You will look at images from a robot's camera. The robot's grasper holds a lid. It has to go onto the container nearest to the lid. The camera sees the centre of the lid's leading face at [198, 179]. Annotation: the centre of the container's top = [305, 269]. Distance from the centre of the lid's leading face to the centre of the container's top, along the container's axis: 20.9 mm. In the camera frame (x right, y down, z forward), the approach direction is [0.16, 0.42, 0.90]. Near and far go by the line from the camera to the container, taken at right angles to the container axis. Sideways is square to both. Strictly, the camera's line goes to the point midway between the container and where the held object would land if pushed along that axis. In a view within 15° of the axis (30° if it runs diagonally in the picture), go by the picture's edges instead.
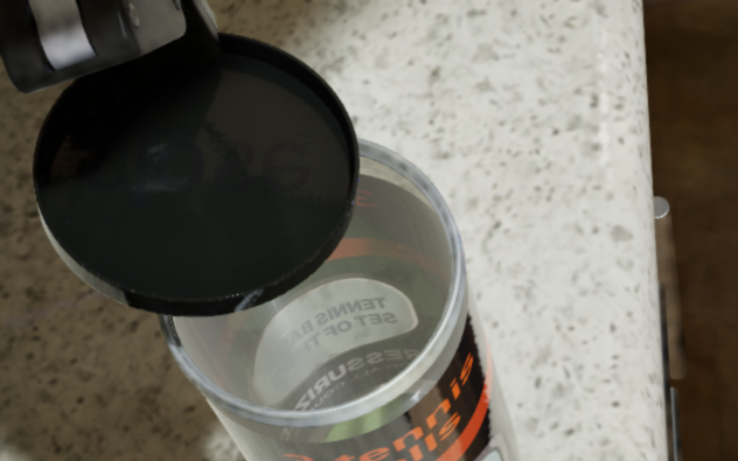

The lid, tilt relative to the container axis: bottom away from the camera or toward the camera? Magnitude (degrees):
Toward, 2°
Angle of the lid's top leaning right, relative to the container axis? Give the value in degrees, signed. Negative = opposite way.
13
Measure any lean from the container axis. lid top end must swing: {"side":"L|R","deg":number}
{"side":"L","deg":13}
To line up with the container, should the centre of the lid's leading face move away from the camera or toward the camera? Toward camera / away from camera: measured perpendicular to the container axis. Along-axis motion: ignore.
Toward
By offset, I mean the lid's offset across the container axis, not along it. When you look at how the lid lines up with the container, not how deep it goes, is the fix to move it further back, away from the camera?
No
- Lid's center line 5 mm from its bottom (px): [197, 168]
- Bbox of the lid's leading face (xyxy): [37, 51, 358, 318]
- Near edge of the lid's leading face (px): [262, 306]
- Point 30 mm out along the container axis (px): [281, 217]
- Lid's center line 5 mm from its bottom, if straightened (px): [193, 170]
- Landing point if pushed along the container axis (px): [217, 216]
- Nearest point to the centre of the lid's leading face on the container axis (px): [288, 234]
